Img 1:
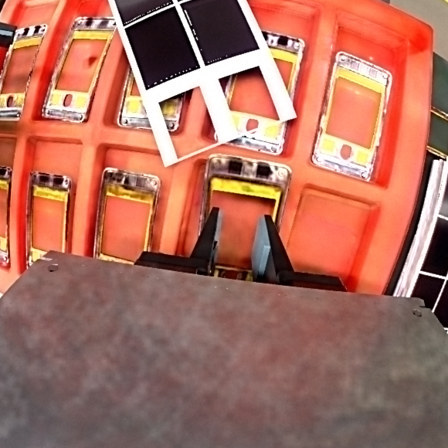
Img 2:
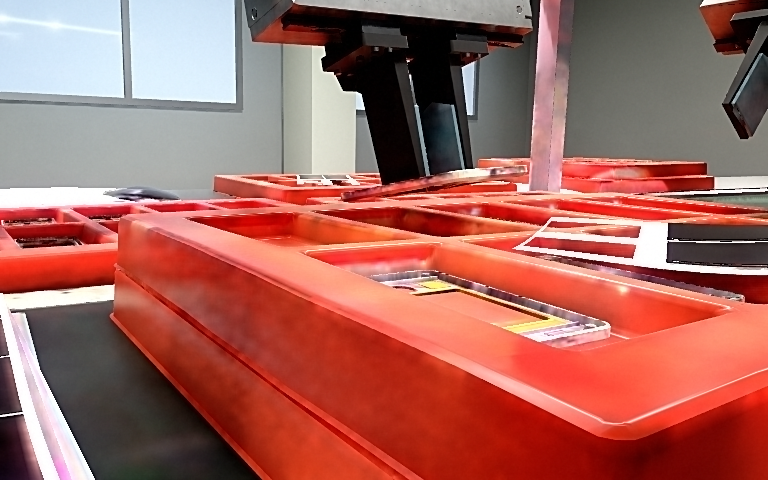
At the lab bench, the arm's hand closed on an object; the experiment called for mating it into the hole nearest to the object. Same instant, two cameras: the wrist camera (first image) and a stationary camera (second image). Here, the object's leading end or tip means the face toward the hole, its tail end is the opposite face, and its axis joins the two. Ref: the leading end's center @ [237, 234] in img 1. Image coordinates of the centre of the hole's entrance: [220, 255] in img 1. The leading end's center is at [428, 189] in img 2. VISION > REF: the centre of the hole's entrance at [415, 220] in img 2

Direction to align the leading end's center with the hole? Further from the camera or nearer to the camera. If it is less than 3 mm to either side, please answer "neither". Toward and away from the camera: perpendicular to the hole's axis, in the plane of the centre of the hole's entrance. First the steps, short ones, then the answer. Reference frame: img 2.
Img 2: leading end at [428, 189], hole at [415, 220]
Img 1: leading end at [237, 234], hole at [220, 255]
Let g be the gap along the axis, d the offset away from img 2's camera, and s the offset to the right in img 2
s ≈ 6.6 mm
In img 2 it looks 15.7 mm out along the axis: 0.99 g + 0.12 d = 15.7
In img 1 it looks -15.6 mm out along the axis: 0.29 g + 0.79 d - 0.55 s = -15.6
Solving: g = 18.5 mm, d = -22.0 mm
So: Further
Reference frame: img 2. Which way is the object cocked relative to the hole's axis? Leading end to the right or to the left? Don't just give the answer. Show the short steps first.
Leading end at [428, 189]
10 mm back along its center line: [425, 170]
If it were straight, that would be at [428, 169]
The difference has a component of 3.0 px to the left
At about 1.97 px/mm, that's 3.0 / 1.97 = 1.5 mm
Its tail end leans asin(1.5 / 10) = 9° that way, so its leading end points to the right
So: Right
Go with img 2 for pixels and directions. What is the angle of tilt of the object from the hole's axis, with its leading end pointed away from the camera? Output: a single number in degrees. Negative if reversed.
-6
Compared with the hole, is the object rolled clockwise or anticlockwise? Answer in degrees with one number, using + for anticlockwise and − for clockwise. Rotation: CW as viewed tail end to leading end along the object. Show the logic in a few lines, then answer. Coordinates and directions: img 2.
Across its leading end, its midline runs from [390, 193] to [463, 186]
Matched to the hole, that would run from [388, 193] to [465, 185]
So it's rolled about 3° anticlockwise
So: 3
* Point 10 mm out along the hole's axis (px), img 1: [219, 259]
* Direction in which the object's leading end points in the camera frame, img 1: [-0.01, -0.42, 0.91]
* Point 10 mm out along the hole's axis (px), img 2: [415, 201]
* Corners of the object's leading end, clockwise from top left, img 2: [338, 202], [456, 181], [532, 174], [407, 195]
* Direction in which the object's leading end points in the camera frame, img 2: [0.13, 0.99, 0.03]
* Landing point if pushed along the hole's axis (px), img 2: [427, 225]
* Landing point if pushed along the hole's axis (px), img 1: [238, 228]
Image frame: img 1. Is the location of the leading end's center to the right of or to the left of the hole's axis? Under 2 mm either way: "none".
Right
